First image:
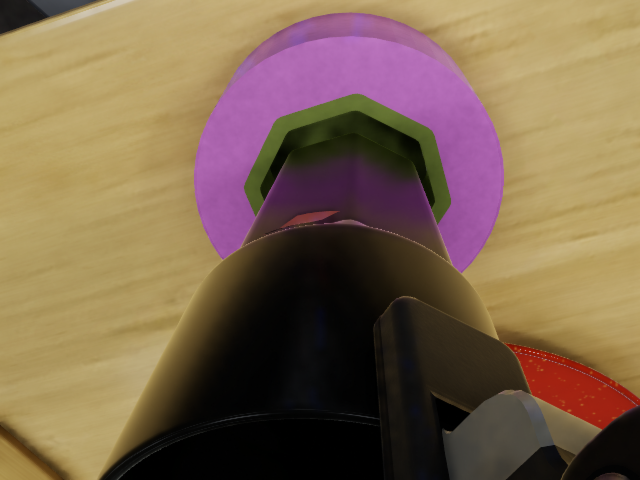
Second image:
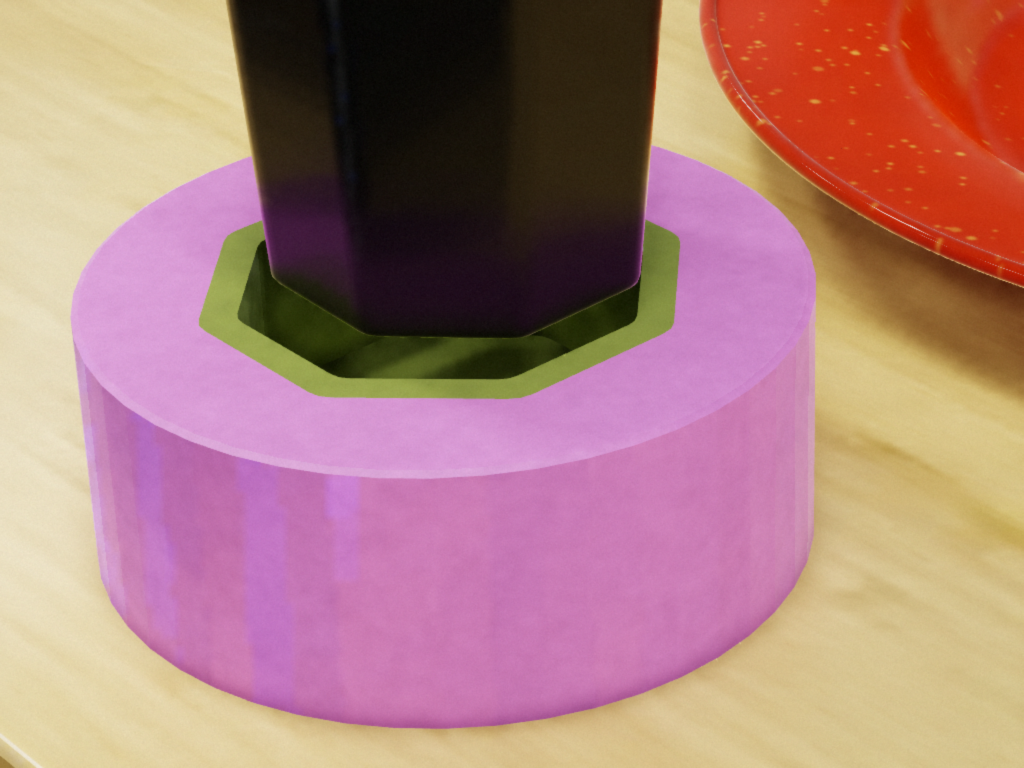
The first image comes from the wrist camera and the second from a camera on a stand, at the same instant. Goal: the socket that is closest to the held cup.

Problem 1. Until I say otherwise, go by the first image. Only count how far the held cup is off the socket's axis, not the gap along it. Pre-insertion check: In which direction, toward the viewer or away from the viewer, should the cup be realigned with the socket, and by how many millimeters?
Toward the viewer, 3 mm
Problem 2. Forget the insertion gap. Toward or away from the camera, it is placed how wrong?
Too far away from the camera
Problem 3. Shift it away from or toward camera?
Toward
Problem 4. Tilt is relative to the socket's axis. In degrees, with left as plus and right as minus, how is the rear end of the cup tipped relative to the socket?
+2°
